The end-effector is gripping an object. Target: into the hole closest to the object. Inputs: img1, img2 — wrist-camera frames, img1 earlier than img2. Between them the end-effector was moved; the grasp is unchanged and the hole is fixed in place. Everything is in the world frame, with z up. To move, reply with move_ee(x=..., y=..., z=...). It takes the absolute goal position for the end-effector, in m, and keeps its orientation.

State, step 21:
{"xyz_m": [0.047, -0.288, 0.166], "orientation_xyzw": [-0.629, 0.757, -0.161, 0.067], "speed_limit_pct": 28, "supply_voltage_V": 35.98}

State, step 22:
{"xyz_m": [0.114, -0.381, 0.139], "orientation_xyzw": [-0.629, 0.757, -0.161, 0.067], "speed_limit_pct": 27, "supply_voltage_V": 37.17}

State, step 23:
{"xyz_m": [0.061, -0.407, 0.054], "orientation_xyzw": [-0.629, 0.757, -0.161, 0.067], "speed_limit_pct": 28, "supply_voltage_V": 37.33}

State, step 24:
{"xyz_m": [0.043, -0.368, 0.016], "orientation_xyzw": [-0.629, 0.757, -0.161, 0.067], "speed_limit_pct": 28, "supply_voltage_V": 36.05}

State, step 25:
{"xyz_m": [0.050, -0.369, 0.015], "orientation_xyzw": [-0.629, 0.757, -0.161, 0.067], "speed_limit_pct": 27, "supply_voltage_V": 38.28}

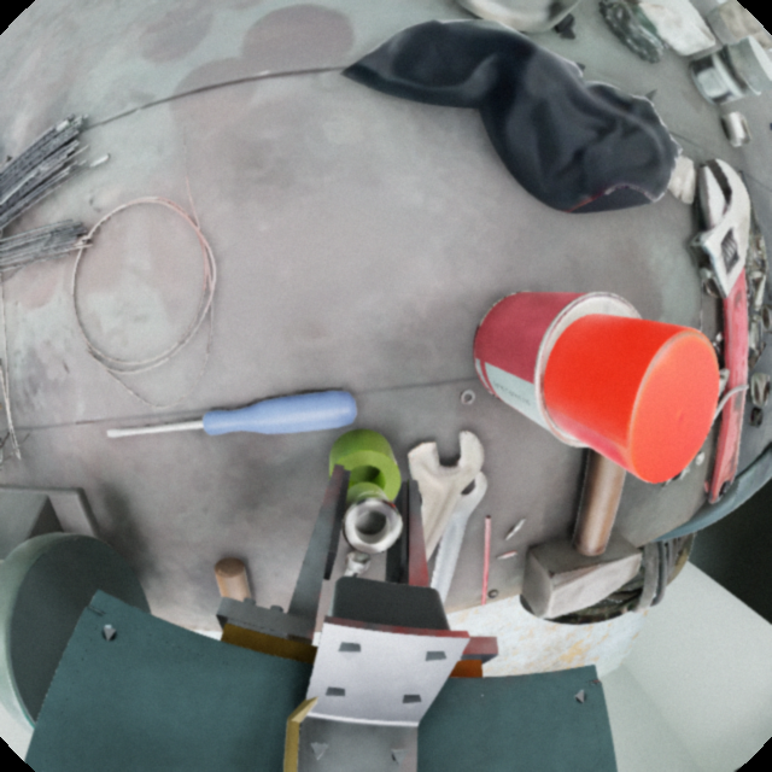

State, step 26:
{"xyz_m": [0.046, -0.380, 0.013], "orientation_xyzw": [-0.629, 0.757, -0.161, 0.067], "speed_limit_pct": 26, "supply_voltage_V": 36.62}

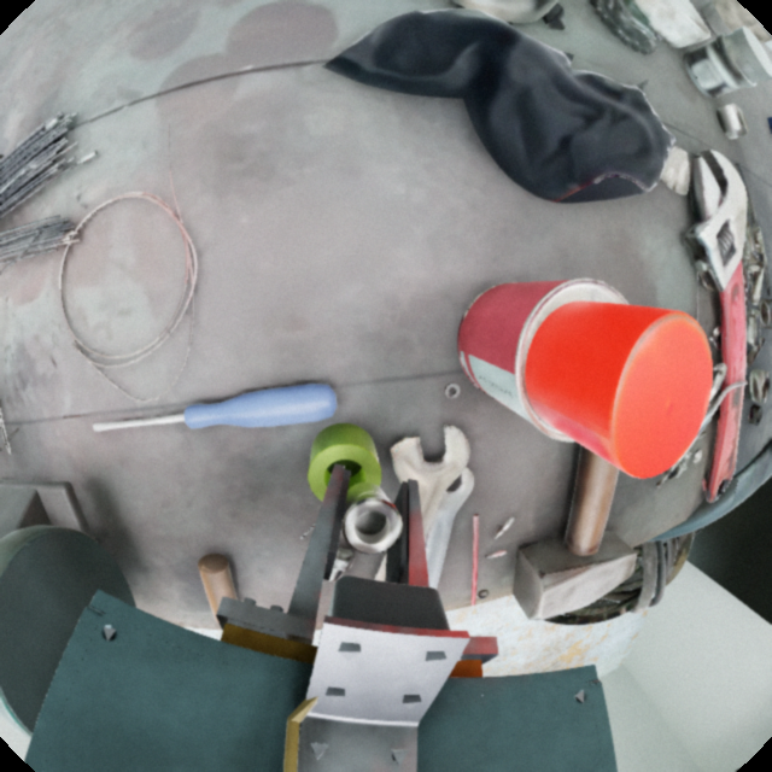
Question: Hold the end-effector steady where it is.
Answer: move_ee(x=0.046, y=-0.380, z=0.013)
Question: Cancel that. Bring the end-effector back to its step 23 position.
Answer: move_ee(x=0.061, y=-0.407, z=0.054)
